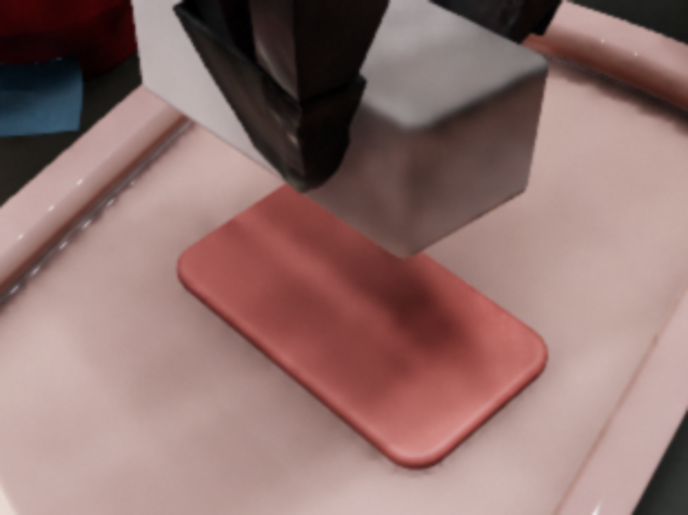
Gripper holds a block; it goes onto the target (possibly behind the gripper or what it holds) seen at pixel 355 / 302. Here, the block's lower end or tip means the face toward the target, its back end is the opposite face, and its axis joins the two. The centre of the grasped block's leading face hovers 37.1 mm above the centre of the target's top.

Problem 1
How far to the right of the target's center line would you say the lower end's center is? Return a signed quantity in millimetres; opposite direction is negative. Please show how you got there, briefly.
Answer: Lower end at [324, 142], target at [355, 302]
Gap along the axis ≈ 37.1 mm
Pushed straight on, it lands at [332, 282]
Its miss has a component of 22.1 px to the left
Scale that way ≈ 4.74 px/mm
Offset = 22.1 / 4.74 = 4.7 mm
=> -4.7

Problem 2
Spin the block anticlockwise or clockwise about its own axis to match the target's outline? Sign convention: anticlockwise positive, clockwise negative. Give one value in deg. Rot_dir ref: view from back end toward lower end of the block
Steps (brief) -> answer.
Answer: Across its lower end, its midline runs from [260, 173] to [384, 114]
Matched to the target, that would run from [261, 173] to [382, 114]
So it's rolled about 1° clockwise
=> 1

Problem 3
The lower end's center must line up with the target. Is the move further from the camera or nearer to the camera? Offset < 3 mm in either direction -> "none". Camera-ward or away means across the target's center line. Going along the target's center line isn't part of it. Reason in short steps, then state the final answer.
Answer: Lower end at [324, 142], target at [355, 302]
Gap along the axis ≈ 37.1 mm
Pushed straight on, it lands at [332, 282]
Its miss has a component of 21.5 px further from the camera
Scale that way ≈ 3.55 px/mm
Offset = 21.5 / 3.55 = 6.1 mm
=> nearer

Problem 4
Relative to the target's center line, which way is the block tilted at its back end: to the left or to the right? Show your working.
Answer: Lower end at [324, 142]
10 mm back along its center line: [324, 92]
If it were straight, that would be at [322, 97]
The difference has a component of 2.8 px to the right
At about 5.71 px/mm, that's 2.8 / 5.71 = 0.5 mm
Its back end leans asin(0.5 / 10) = 3° that way, so its lower end points to the left
=> right

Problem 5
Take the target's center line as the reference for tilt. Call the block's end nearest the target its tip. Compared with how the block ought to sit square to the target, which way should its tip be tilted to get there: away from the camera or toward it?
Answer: Away from the camera
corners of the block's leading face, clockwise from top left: [143, 94], [264, 46], [526, 197], [402, 268]
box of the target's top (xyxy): [160, 165, 565, 475]
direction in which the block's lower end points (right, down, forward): [-0.02, 0.68, 0.73]
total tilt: 9°
